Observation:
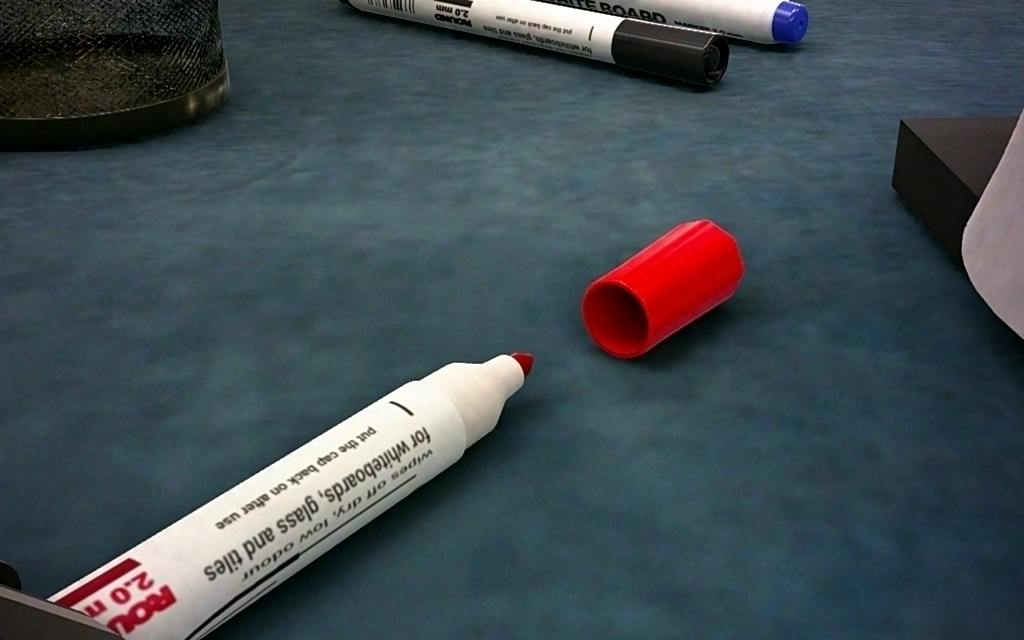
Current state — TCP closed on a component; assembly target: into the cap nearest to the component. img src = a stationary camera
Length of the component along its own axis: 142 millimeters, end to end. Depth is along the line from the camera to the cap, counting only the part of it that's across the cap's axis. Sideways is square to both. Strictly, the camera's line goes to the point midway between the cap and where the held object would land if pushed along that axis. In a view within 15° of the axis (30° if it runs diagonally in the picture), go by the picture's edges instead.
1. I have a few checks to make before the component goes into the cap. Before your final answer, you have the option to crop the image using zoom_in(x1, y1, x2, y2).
zoom_in(410, 230, 780, 600)
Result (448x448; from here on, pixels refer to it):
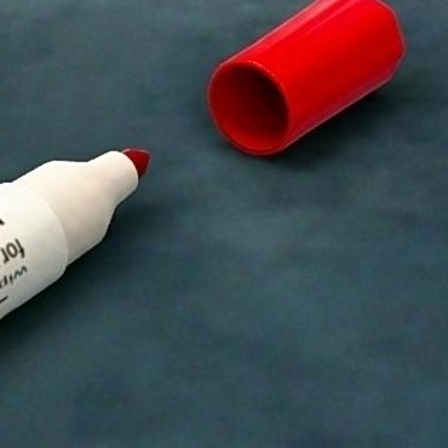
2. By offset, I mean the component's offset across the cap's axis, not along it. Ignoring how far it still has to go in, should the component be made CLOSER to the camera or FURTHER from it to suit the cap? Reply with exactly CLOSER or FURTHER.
CLOSER
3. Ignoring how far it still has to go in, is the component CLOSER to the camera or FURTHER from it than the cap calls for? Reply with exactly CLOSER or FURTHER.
FURTHER
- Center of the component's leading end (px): [145, 156]
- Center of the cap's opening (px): [249, 108]
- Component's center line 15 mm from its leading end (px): [79, 198]
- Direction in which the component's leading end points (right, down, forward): [0.60, -0.36, 0.71]
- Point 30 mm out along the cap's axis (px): [125, 190]
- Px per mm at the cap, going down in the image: 6.8
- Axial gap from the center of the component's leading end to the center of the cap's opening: 18.5 mm
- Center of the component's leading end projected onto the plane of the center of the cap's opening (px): [219, 108]
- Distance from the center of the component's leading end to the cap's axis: 5.5 mm
